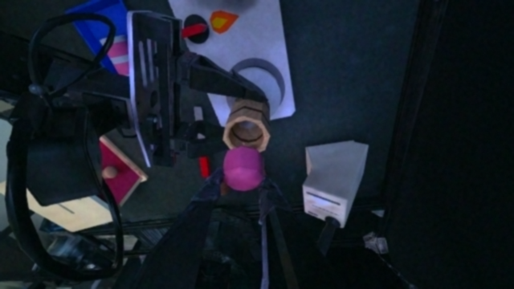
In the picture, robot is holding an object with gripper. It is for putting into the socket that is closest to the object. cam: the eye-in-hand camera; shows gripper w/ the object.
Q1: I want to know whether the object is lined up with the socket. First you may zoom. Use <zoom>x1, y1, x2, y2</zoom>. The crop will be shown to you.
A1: <zoom>180, 70, 330, 220</zoom>
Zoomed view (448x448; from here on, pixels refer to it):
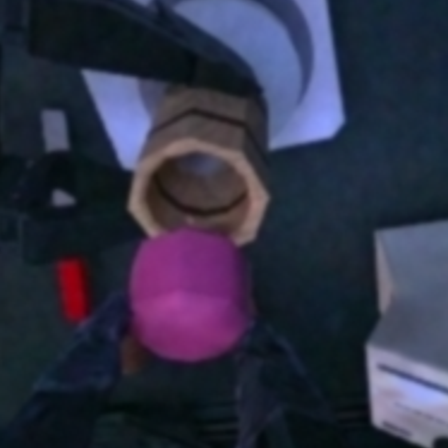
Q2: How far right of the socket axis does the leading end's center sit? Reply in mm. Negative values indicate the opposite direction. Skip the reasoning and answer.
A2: 0.9
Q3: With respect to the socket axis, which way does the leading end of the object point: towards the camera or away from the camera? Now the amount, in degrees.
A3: 15° towards
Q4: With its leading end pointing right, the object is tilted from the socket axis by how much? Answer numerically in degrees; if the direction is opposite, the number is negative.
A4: -5
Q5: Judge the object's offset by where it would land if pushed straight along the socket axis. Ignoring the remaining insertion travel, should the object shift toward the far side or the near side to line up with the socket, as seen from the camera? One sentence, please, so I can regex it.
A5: It should shift toward the far side.
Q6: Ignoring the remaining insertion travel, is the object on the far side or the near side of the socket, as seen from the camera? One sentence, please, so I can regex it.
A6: It is on the near side.
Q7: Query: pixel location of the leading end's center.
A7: [192, 250]
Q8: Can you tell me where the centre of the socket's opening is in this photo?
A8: [198, 202]
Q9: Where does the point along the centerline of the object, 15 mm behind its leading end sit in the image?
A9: [189, 303]
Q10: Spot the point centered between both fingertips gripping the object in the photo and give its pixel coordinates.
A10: [185, 305]
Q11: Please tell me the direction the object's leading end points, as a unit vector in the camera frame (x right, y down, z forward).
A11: [0.01, -0.78, 0.63]
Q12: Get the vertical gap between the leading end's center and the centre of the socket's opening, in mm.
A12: 36.4
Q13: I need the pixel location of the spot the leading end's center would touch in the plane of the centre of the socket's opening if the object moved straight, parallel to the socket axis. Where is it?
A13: [205, 176]
